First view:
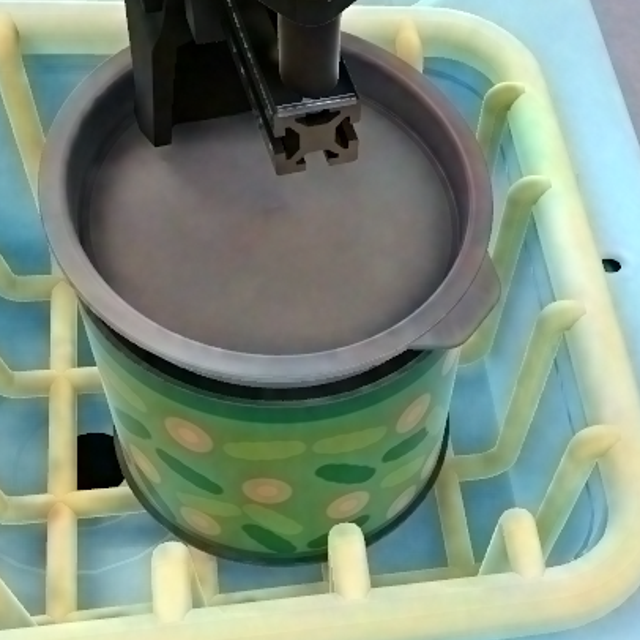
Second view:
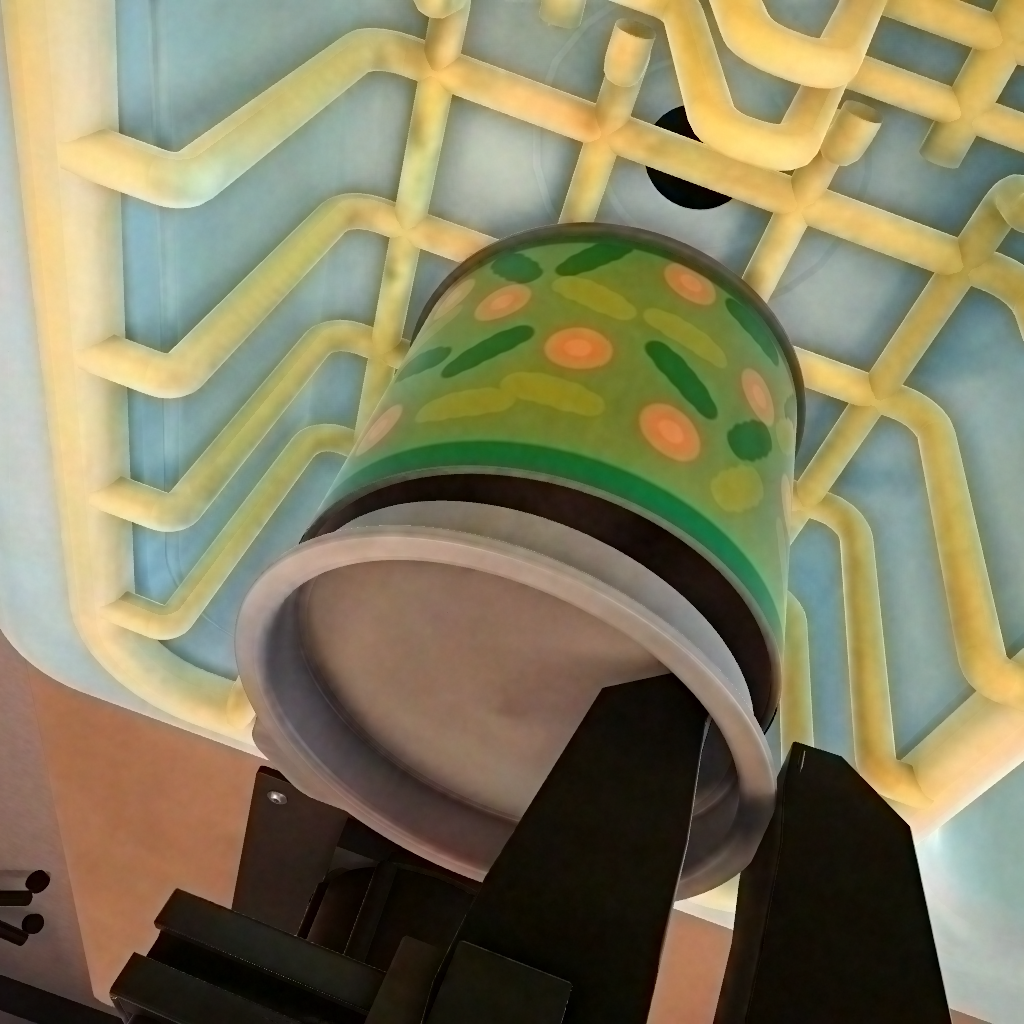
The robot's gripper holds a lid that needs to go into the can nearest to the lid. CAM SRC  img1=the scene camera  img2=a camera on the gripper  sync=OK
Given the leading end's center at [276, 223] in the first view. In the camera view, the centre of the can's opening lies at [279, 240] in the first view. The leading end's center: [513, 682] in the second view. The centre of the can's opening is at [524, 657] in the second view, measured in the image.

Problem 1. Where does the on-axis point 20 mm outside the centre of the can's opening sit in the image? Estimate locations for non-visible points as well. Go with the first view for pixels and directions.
[275, 148]

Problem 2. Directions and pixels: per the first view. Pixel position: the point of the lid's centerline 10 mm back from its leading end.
[275, 182]

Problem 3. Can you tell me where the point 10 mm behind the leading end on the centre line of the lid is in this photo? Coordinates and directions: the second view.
[486, 747]

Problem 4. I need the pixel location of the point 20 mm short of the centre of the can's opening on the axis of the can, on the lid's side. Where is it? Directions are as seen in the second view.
[483, 793]

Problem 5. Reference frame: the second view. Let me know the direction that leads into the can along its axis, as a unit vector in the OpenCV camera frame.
[0.24, -0.66, 0.71]

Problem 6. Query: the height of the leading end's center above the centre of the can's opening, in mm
4.4

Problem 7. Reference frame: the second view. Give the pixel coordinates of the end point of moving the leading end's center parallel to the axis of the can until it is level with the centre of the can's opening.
[522, 655]

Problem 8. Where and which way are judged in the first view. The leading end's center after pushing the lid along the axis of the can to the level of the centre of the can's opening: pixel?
[277, 242]

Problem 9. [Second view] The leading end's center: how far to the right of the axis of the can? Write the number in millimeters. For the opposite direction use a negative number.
-0.3

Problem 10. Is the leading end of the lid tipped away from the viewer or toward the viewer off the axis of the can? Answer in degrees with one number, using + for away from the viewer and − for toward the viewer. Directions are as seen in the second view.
0

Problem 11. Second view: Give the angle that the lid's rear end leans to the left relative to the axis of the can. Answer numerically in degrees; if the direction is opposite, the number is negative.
5
